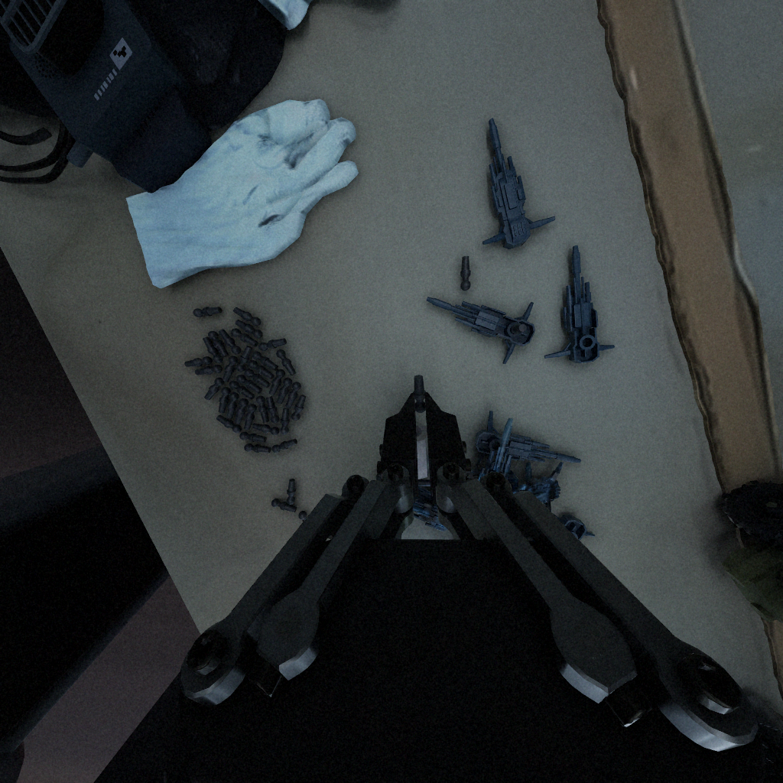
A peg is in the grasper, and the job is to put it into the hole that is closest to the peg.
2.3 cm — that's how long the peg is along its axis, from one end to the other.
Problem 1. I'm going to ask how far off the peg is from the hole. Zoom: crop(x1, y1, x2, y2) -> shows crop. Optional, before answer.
crop(380, 360, 480, 460)
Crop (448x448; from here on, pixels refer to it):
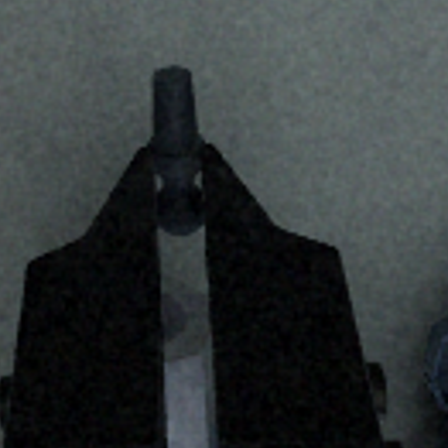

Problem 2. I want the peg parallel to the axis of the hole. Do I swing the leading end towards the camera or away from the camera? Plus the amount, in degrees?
Away, 1°

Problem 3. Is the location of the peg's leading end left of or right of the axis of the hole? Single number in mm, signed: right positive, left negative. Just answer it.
6.3

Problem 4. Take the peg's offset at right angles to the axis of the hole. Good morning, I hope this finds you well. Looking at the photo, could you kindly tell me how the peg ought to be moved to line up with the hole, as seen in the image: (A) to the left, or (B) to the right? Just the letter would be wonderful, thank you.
A
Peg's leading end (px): [181, 232]
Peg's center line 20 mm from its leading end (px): [173, 96]
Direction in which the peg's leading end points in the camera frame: [0.11, 0.87, 0.49]
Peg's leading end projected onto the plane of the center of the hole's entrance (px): [188, 331]
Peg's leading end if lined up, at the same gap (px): [132, 220]
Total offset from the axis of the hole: 7.2 mm
